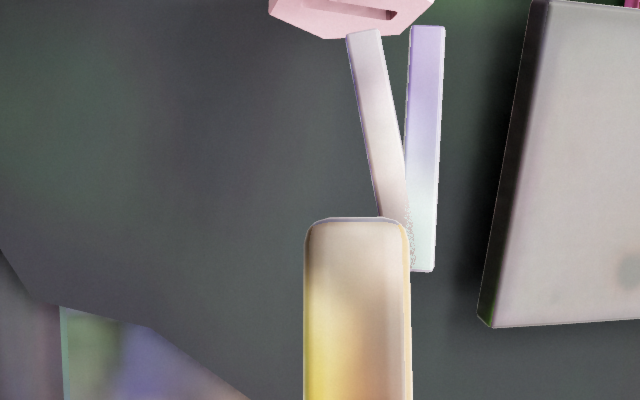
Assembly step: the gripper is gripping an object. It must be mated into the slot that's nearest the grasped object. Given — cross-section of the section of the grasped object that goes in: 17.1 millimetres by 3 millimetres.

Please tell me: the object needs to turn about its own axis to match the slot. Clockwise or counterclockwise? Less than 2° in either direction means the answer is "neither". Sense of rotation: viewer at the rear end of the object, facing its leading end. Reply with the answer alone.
clockwise

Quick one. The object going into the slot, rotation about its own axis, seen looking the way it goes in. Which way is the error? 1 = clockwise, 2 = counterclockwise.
2

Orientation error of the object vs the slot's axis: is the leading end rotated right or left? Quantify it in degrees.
left, 1°

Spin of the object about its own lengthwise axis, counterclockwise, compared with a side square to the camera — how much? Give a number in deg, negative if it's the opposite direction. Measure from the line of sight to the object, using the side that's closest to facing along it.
-2

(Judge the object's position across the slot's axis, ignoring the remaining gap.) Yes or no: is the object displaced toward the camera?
Yes

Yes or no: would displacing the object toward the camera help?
No

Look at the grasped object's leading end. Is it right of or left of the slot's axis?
right

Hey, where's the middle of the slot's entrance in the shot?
(349, 9)

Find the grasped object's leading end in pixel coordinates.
(395, 27)

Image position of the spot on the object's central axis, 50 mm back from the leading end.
(398, 320)

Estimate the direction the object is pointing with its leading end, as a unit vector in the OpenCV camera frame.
[0.01, -0.98, 0.18]

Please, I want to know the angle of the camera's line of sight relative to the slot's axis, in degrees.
66°

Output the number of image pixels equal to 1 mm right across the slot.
5.3

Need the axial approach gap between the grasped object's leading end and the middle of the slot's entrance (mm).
8.2 mm

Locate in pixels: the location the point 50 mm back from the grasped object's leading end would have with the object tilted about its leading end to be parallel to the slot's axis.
(390, 320)
